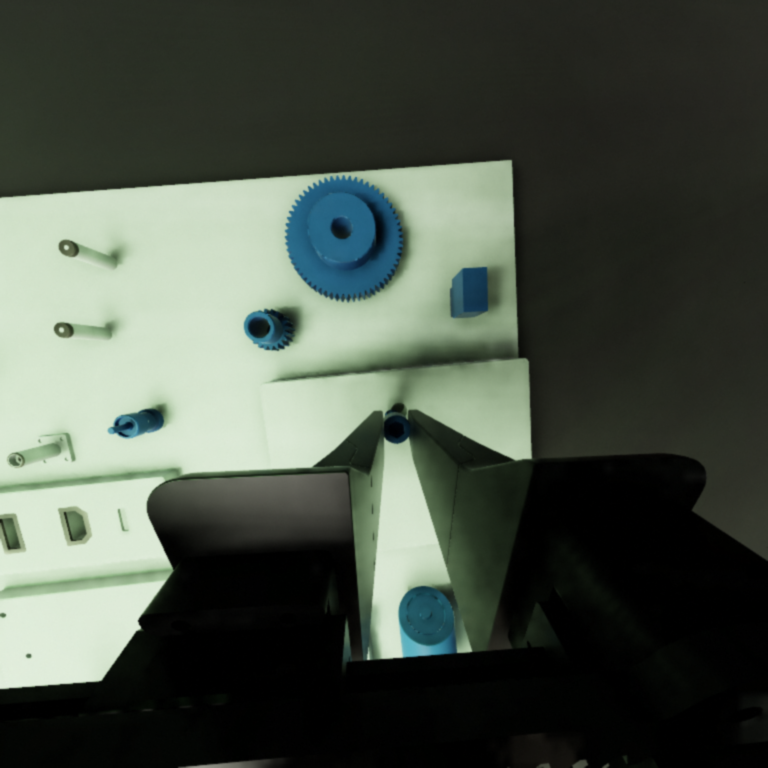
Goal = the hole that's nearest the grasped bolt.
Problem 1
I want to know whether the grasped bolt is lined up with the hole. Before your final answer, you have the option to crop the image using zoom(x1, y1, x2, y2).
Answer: zoom(350, 370, 450, 470)
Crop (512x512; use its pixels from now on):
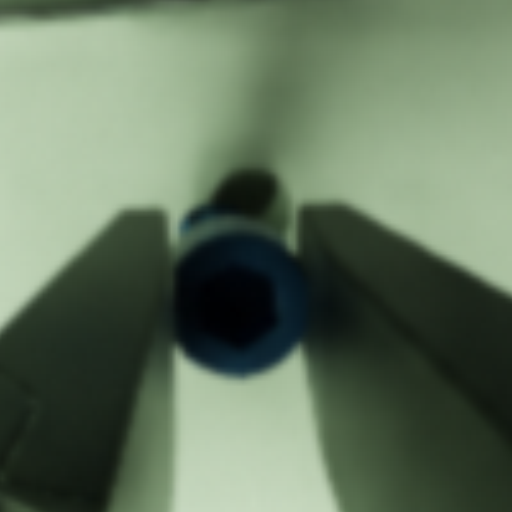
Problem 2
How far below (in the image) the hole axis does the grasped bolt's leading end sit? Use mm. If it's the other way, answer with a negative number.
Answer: 2.8
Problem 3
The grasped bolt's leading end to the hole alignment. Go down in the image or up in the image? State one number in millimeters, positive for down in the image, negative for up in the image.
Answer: -2.8
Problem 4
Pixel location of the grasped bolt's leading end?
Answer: (214, 238)
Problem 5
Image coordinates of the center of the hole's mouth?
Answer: (252, 209)
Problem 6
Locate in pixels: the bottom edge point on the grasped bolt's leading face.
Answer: (214, 275)
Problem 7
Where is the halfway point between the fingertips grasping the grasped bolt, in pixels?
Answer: (219, 262)
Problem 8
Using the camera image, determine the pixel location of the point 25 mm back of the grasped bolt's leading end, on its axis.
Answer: (233, 297)
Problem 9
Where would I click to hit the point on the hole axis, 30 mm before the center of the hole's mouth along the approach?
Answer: (287, 286)
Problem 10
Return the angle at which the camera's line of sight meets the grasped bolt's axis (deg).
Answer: 12.4°
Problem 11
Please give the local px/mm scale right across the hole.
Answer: 9.1
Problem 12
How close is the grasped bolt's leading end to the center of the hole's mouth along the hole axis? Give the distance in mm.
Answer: Unclear from nearly end-on: roughly 0 to 5 mm. A side view would help.
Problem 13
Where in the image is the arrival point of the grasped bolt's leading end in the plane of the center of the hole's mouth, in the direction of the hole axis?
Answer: (213, 235)
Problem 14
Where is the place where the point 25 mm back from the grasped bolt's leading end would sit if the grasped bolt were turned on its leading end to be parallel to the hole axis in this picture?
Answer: (233, 306)
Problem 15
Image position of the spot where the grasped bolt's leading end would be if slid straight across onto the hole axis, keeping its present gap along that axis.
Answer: (253, 212)
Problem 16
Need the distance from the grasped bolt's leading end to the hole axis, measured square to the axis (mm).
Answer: 5.1 mm
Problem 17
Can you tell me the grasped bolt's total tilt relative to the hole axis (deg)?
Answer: 1.9°
